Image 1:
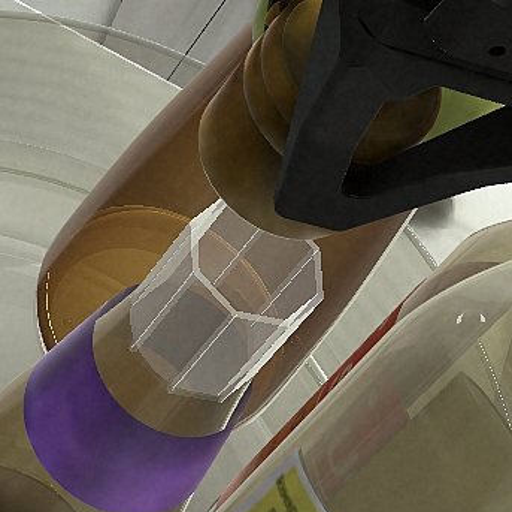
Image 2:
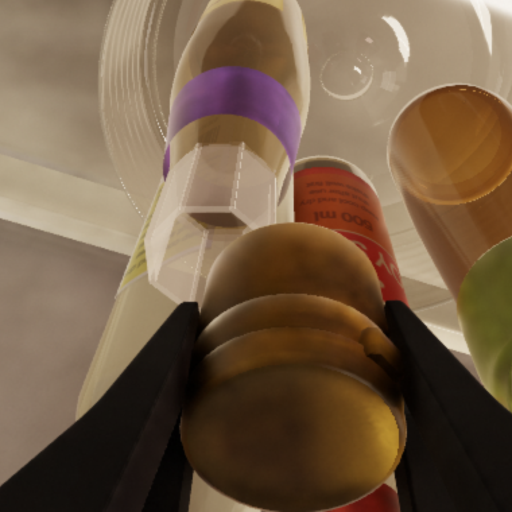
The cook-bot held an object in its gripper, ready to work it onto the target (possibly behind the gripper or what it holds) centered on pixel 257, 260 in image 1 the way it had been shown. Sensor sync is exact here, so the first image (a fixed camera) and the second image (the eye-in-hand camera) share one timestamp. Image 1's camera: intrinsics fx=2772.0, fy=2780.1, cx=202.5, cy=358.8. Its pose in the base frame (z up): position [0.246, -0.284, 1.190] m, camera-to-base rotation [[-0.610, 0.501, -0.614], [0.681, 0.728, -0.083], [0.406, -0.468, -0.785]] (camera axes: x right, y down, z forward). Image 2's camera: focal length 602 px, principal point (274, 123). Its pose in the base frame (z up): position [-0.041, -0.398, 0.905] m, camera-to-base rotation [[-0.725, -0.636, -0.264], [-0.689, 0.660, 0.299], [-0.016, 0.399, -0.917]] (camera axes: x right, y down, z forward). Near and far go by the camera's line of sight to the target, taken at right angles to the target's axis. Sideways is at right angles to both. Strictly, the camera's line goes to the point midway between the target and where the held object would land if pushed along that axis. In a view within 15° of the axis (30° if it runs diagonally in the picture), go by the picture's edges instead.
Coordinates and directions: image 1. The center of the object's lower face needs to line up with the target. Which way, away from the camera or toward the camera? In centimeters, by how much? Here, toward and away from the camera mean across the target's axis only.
toward, 1.49 cm
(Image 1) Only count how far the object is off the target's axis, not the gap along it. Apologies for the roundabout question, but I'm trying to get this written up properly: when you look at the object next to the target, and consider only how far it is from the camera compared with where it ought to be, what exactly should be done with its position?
Move it closer to the camera
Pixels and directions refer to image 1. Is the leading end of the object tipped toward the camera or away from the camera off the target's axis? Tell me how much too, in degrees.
0°
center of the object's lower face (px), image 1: (279, 162)
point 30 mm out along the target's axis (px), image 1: (329, 174)
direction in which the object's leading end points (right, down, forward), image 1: [-0.41, 0.46, 0.79]
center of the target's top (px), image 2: (210, 261)
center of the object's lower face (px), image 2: (292, 293)
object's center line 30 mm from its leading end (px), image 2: (292, 425)
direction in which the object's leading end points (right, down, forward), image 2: [0.03, -0.41, 0.91]
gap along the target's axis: 0.79 cm
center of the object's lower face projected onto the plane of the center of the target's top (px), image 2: (292, 268)
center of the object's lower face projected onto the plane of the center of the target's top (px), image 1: (261, 184)
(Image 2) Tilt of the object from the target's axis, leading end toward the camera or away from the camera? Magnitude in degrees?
0°
